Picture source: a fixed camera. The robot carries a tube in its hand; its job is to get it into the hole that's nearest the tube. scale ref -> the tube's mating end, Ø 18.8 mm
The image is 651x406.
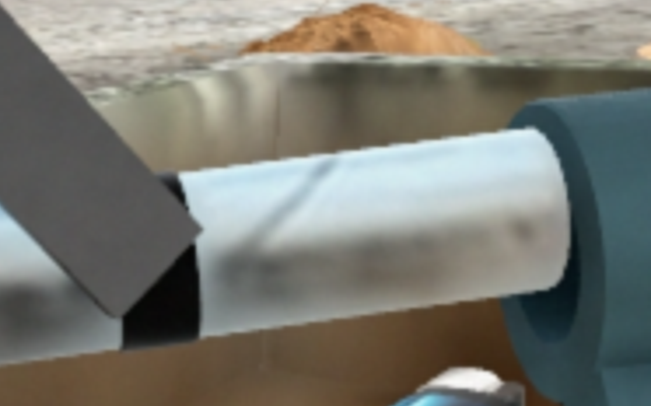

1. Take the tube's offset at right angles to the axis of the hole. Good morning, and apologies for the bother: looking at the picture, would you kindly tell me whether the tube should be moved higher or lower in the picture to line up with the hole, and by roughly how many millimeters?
Lower, by 5.3 mm

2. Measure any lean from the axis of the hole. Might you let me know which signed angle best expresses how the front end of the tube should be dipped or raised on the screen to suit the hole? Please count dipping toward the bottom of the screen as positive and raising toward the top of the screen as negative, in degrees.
+2°

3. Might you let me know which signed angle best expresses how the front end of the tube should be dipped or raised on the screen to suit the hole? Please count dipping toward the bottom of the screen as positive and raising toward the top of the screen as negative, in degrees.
+2°

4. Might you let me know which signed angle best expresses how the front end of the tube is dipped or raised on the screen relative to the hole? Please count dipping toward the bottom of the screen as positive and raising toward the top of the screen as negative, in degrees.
-2°

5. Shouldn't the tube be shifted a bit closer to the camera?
No
